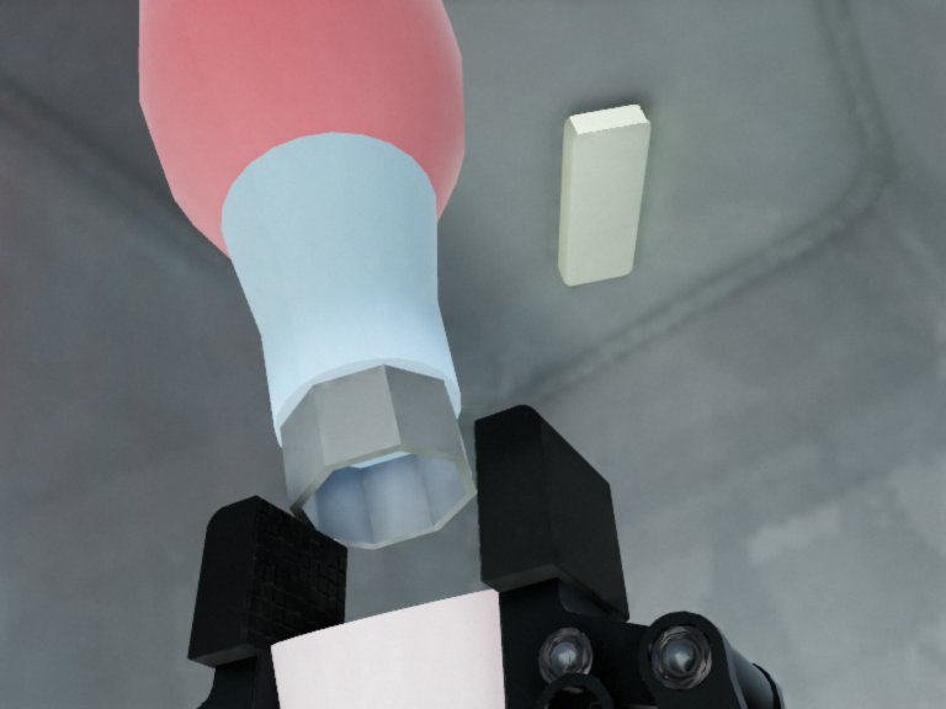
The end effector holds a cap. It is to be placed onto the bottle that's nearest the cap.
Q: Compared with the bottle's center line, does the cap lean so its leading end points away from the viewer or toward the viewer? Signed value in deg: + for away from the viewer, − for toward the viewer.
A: -22
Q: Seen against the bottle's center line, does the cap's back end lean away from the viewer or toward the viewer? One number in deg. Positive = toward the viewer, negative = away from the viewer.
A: -22
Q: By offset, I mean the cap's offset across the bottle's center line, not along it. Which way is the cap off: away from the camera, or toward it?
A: toward
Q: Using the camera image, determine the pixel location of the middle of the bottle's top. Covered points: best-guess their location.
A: (386, 500)
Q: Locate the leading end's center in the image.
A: (409, 613)
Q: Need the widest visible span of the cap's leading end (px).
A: 279 px
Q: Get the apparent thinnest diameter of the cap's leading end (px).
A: 11 px
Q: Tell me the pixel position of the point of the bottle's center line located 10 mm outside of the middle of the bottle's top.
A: (399, 569)
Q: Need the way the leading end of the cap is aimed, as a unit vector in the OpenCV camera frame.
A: [-0.23, -0.93, 0.29]
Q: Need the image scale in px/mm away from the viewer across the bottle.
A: 4.0
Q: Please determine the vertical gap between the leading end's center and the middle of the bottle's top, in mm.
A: 20 mm
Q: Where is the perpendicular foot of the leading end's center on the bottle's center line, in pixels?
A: (414, 642)
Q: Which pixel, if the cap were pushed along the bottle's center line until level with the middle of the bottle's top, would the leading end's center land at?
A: (379, 466)
